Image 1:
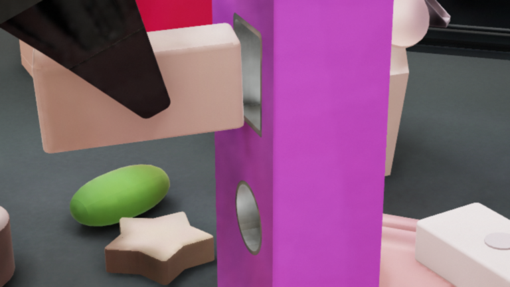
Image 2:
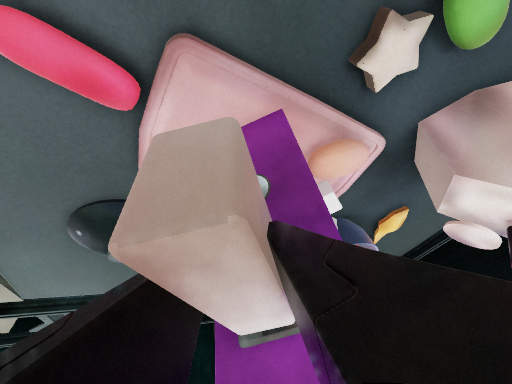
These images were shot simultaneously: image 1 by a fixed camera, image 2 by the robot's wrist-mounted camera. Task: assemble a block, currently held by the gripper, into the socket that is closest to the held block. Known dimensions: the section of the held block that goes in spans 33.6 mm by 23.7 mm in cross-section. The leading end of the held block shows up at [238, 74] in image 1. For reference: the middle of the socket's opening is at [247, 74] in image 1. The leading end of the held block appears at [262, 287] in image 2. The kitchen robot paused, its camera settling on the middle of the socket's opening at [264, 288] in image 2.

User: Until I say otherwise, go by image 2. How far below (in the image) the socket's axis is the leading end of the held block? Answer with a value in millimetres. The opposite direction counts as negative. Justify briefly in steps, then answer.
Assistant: Leading end at [262, 287], socket at [264, 288]
Gap along the axis ≈ 3.3 mm
Pushed straight in, it lands at [264, 289]
Its miss has a component of 1.0 px toward the bottom of the picture
Scale that way ≈ 2.36 px/mm
Offset = 1.0 / 2.36 = 0.4 mm
Answer: +0.4
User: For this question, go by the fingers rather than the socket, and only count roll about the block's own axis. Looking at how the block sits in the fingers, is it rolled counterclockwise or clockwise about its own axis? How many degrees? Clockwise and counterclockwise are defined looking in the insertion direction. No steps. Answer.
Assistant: Clockwise, 3 deg
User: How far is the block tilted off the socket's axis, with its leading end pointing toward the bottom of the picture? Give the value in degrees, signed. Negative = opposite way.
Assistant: +4
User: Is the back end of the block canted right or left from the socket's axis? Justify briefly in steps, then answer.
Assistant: Leading end at [262, 287]
50 mm back along its center line: [222, 223]
If it were straight, that would be at [196, 238]
The difference has a component of 23.9 px right
At about 3.25 px/mm, that's 23.9 / 3.25 = 7.4 mm
Its back end leans asin(7.4 / 50) = 9° that way, so its leading end points left
Answer: Right
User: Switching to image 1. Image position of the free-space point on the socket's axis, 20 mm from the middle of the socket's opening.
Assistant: [194, 81]
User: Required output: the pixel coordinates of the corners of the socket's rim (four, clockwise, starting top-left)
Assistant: [234, 16], [260, 38], [260, 133], [235, 106]
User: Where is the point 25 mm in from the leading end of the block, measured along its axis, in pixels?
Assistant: [169, 82]
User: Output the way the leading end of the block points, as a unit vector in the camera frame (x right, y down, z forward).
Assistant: [0.98, -0.13, 0.17]
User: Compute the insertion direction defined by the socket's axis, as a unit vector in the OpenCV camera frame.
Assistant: [0.93, -0.15, 0.32]
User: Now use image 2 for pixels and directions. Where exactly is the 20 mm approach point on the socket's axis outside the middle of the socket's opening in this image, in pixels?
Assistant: [246, 274]
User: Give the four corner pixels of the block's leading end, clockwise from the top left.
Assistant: [235, 257], [280, 247], [297, 325], [240, 336]
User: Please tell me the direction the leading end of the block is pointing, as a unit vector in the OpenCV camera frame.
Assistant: [0.24, 0.66, 0.71]
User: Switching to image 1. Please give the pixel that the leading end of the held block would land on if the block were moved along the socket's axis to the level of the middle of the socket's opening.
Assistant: [247, 72]
